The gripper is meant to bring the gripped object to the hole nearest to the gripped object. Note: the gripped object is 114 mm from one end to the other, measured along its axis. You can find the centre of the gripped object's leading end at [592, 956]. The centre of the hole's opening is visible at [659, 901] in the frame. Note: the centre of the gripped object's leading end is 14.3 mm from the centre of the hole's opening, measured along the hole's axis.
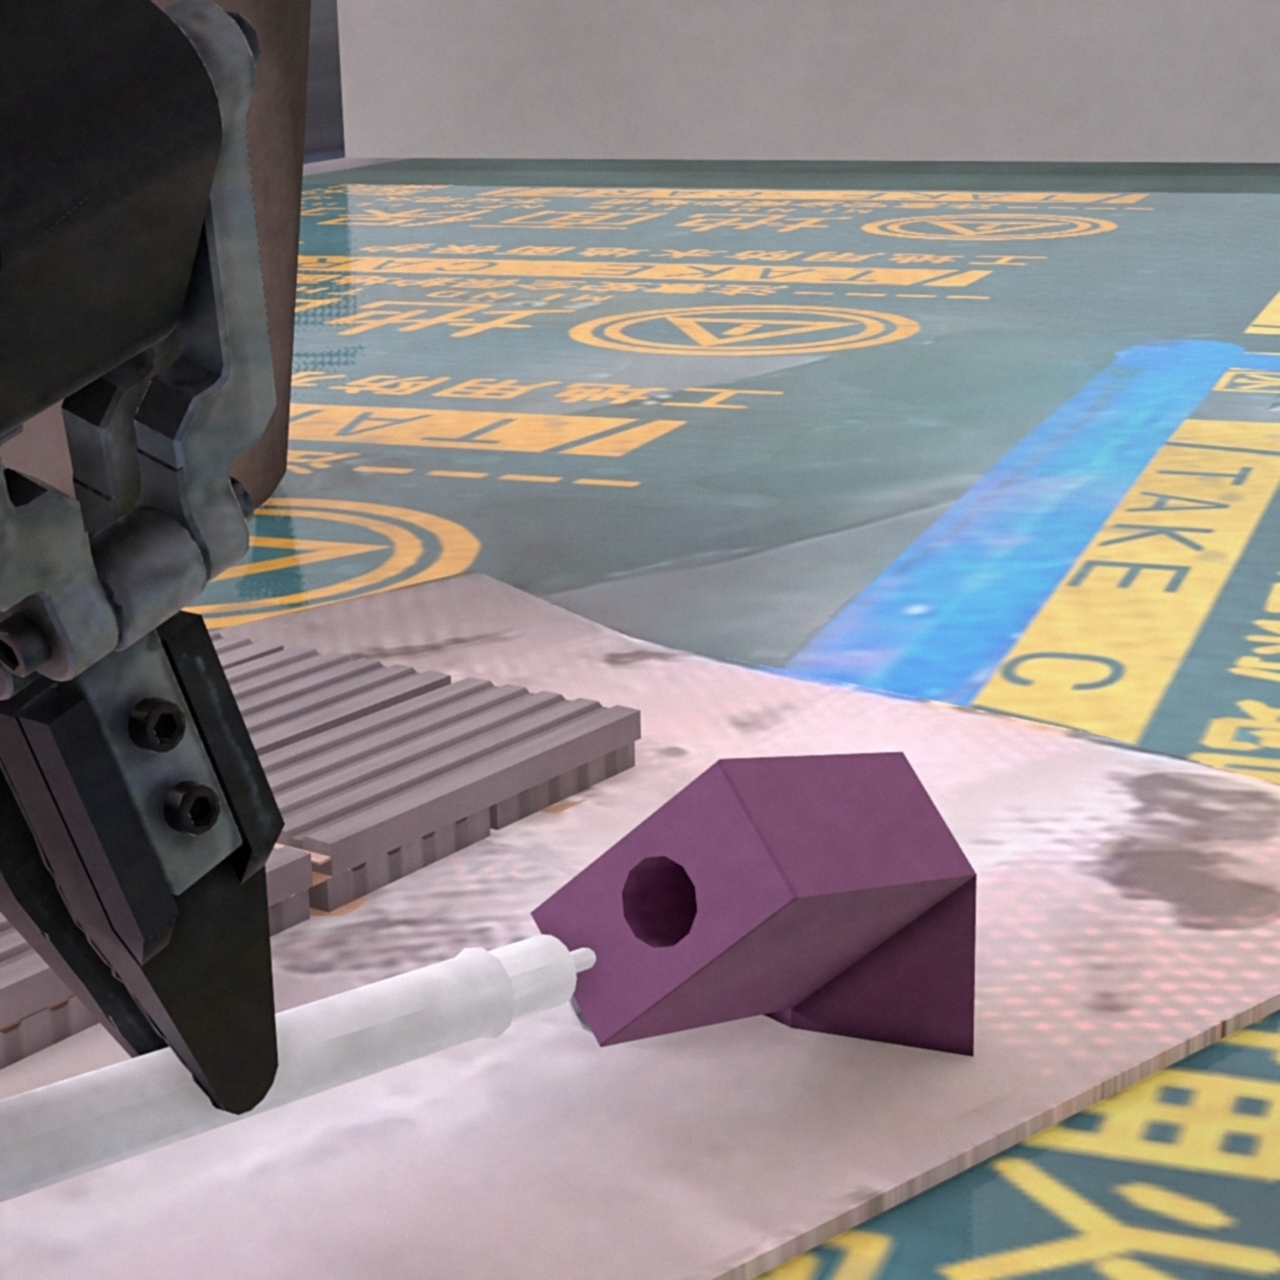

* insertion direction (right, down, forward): [0.58, 0.02, 0.81]
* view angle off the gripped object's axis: 44°
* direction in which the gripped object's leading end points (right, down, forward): [0.65, -0.12, 0.75]
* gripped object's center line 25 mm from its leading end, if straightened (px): [471, 974]
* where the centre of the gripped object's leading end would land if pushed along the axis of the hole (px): [654, 946]

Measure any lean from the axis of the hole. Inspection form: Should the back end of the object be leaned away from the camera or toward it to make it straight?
The back end should be leaned 6° toward the camera.

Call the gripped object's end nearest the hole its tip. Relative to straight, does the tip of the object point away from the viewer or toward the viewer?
toward

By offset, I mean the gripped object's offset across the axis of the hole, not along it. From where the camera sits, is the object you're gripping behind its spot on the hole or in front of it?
Behind

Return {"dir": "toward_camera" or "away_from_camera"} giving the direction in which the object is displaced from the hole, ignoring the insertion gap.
{"dir": "away_from_camera"}

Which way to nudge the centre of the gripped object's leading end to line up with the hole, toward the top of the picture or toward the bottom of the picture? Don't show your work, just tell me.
up

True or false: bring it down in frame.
False

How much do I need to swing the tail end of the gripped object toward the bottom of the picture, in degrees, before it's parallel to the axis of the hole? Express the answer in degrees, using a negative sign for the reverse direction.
-7
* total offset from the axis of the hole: 6.2 mm
